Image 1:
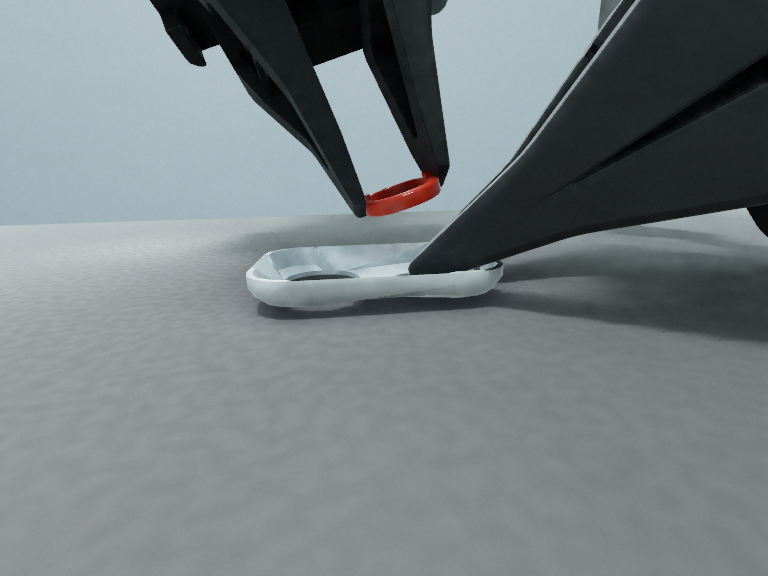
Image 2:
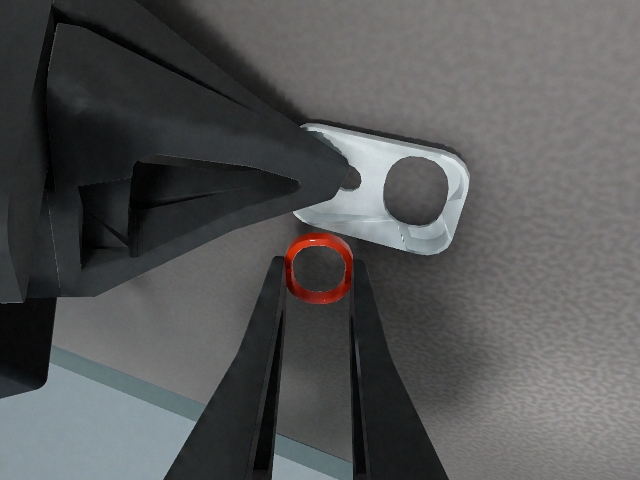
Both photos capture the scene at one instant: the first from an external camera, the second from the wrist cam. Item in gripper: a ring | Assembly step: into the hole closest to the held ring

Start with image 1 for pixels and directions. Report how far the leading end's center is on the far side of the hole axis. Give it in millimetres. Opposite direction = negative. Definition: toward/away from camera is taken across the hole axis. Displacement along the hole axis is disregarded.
25.3
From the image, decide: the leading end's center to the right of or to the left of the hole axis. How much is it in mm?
7.5 mm right
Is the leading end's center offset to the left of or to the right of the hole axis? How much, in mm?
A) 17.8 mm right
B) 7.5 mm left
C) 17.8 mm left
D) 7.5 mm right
D
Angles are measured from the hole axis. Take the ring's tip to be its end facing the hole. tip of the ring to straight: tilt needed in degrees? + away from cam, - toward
-5°
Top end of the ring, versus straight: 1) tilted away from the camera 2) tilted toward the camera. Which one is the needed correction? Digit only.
1
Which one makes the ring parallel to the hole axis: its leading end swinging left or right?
left
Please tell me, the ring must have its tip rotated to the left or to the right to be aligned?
To the left.
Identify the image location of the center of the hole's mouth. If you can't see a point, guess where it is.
(374, 259)
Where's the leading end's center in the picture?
(402, 202)
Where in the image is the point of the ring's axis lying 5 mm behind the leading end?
(396, 185)
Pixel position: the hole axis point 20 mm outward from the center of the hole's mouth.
(371, 168)
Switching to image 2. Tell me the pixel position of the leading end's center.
(318, 265)
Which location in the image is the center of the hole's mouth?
(369, 193)
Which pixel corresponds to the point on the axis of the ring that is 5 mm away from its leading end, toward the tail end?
(318, 276)
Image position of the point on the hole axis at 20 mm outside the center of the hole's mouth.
(348, 235)
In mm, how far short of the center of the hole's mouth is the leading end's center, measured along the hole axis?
11.3 mm
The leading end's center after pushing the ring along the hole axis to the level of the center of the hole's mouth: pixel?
(330, 243)
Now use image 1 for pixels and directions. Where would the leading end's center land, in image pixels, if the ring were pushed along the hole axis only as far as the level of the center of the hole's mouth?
(402, 241)
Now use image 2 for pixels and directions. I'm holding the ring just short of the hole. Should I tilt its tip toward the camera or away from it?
Toward the camera.
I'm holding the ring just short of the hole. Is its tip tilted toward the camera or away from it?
Away from the camera.
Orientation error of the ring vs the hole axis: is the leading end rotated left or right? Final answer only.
left
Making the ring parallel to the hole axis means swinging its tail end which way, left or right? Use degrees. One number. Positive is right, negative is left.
-17
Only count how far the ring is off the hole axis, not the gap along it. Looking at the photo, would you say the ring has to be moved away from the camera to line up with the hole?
No
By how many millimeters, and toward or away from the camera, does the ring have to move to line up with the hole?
26.1 mm toward the camera.
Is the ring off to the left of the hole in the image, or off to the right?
It's off to the left.
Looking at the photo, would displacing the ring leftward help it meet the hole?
No
